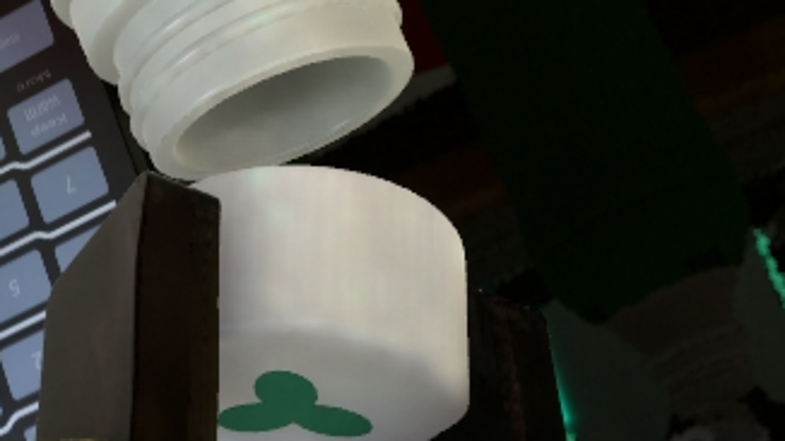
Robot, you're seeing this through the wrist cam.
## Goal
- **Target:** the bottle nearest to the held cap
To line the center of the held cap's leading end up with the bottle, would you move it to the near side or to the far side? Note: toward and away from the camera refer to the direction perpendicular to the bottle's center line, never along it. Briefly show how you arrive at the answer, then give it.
Leading end at x=298, y=251, bottle at x=284, y=117
Gap along the axis ≈ 9.7 mm
Pushed straight on, it lands at x=261, y=159
Its miss has a component of 30.6 px to the far side
Scale that way ≈ 3.5 px/mm
Offset = 30.6 / 3.5 = 8.7 mm
Answer: Near side

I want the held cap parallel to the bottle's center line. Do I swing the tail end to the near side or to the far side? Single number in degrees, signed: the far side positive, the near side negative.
18

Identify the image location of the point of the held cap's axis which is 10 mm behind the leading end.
x=296, y=347

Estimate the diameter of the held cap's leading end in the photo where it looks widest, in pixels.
328

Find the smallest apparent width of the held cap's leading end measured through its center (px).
170

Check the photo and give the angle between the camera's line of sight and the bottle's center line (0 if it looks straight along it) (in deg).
71

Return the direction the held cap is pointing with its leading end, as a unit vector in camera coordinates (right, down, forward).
[0.08, -0.80, 0.59]

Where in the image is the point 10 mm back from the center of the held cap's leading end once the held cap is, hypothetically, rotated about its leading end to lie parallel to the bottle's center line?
x=338, y=350
